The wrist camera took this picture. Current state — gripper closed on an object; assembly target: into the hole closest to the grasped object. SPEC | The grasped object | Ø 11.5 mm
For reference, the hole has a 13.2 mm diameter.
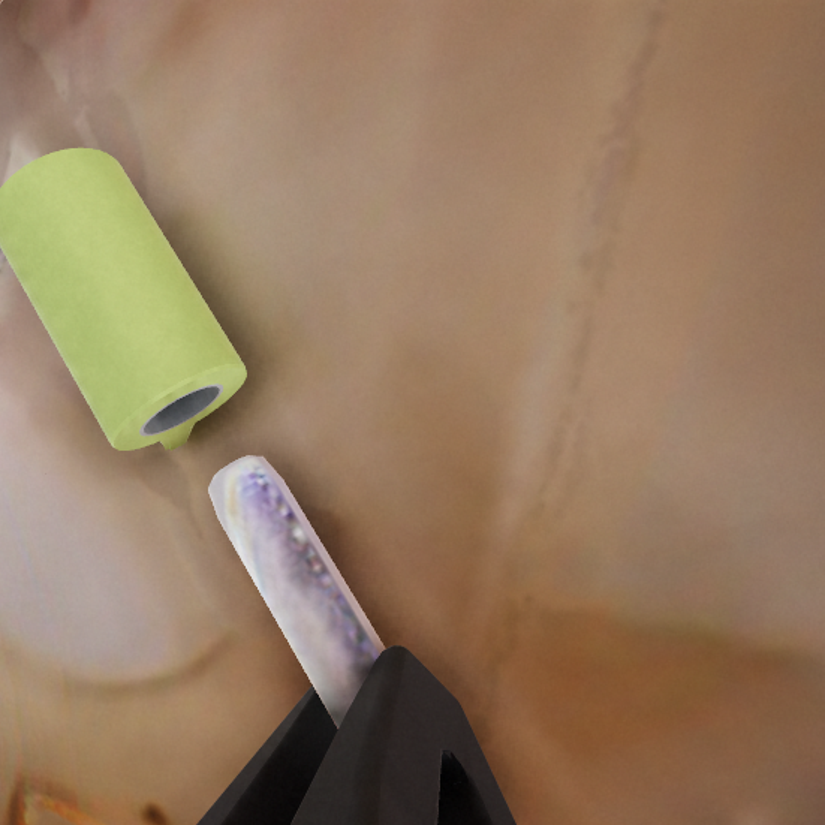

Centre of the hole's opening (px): (182, 410)
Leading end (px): (232, 467)
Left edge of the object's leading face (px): (204, 483)
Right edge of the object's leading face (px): (260, 450)
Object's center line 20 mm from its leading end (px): (299, 581)
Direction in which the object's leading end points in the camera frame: [-0.51, -0.83, 0.24]
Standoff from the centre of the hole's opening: 11.1 mm
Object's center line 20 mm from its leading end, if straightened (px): (299, 580)
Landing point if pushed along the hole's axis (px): (196, 407)

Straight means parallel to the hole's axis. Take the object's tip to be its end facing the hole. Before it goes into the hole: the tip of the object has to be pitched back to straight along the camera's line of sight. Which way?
Toward the lens

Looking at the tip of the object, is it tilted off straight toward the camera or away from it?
Away

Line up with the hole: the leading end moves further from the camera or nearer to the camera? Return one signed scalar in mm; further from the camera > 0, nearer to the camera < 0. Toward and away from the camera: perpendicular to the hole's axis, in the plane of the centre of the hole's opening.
-2.8

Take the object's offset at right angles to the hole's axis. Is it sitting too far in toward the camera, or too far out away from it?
Too far out away from it

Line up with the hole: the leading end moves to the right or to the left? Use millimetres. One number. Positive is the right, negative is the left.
-2.2

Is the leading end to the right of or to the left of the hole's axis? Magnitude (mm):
2.2 mm right
